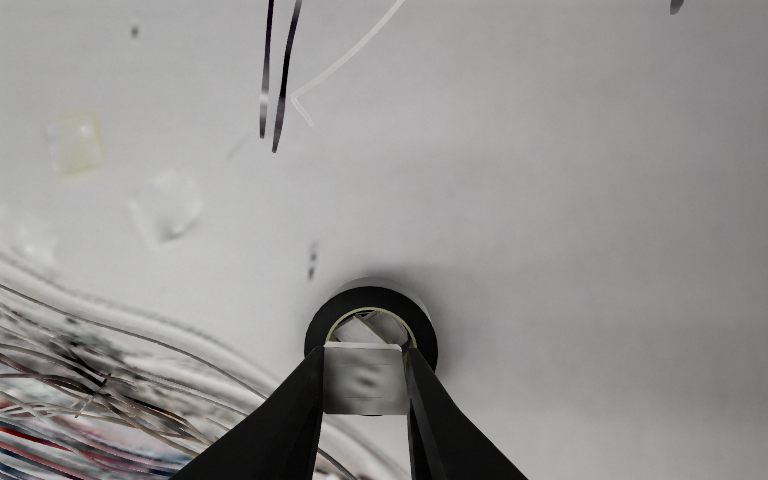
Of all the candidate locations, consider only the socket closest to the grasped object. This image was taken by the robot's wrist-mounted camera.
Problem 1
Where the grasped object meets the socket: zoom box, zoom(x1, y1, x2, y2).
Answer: zoom(300, 220, 520, 440)
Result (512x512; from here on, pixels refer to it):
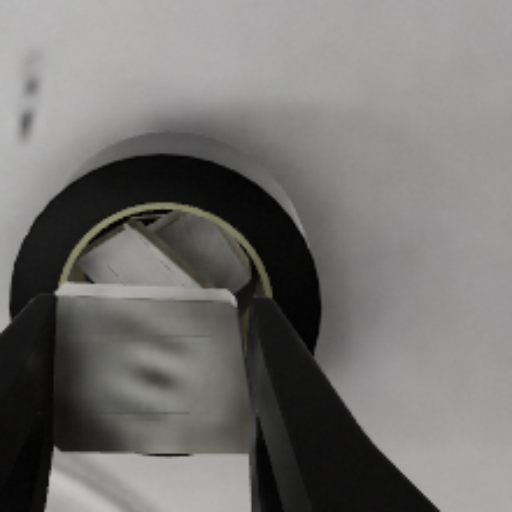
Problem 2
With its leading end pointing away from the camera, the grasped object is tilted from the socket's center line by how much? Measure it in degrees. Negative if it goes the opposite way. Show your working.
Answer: If it were straight, the grasped object would be seen about 28° from end-on
It's seen about 16° from end-on
Its tail end leans 28 - 16 = 12° toward the camera, so its leading end points away from the camera
So: 12
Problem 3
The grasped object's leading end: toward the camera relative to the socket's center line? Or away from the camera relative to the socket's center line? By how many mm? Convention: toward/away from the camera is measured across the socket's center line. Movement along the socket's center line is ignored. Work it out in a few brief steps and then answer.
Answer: Leading end at [155, 355], socket at [164, 309]
Gap along the axis ≈ 25.0 mm
Pushed straight in, it lands at [166, 285]
Its miss has a component of 23.9 px toward the camera
Scale that way ≈ 5.32 px/mm
Offset = 23.9 / 5.32 = 4.5 mm
So: toward, 4.5 mm
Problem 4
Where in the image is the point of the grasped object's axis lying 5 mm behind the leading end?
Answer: [153, 366]
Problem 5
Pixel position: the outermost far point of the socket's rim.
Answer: [148, 406]
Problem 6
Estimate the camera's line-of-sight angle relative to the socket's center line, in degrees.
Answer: 25°
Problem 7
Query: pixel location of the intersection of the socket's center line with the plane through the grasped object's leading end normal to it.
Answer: [152, 384]
